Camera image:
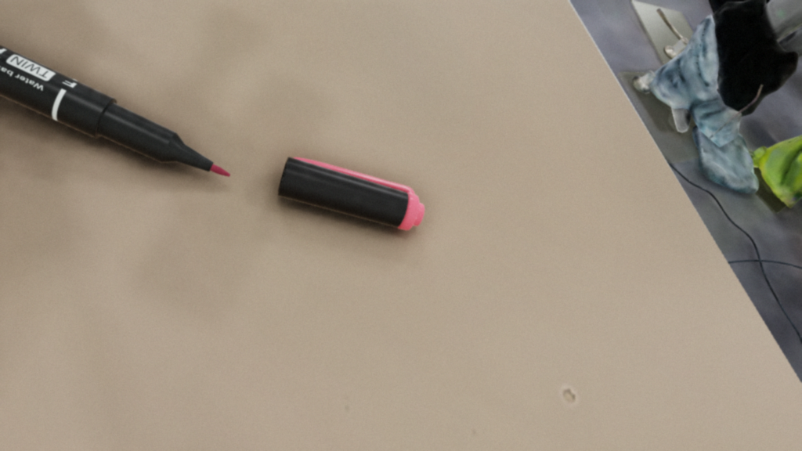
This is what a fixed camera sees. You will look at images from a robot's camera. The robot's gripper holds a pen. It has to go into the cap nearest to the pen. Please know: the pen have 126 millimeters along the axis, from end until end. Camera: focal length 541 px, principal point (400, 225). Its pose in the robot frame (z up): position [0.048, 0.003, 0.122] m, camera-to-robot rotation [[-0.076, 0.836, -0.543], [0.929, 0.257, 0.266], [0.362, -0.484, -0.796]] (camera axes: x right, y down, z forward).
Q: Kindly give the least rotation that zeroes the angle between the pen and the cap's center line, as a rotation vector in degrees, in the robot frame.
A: [6, 0, 7]
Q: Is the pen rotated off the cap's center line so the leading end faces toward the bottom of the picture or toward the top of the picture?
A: Down
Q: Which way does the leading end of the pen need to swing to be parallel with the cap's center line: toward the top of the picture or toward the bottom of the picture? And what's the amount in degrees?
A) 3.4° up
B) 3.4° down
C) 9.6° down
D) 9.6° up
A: D
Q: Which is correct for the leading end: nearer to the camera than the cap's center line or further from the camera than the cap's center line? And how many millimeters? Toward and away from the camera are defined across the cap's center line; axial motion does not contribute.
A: Hard to tell from this view: somewhere between 11.0 mm nearer and 15.0 mm further. I'd look again from closer, or from another side.
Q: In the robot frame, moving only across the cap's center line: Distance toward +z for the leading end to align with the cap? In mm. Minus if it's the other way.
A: 3.3
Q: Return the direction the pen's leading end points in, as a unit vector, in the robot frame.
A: [0.13, 0.99, -0.11]
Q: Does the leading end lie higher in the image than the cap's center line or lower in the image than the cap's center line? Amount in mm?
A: Lower, 3.6 mm
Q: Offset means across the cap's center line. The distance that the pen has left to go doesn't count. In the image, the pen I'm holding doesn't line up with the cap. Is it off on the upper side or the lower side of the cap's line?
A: lower
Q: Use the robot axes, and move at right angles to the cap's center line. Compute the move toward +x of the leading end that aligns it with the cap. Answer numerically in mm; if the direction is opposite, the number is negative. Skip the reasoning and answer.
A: -2.1
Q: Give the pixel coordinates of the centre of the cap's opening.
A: (282, 176)
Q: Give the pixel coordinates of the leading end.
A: (230, 175)
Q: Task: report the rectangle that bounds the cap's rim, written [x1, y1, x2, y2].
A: [278, 160, 287, 192]
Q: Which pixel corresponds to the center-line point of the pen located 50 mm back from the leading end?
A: (22, 80)
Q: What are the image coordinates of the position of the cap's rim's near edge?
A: (283, 176)
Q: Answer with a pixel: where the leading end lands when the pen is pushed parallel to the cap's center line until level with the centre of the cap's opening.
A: (278, 189)
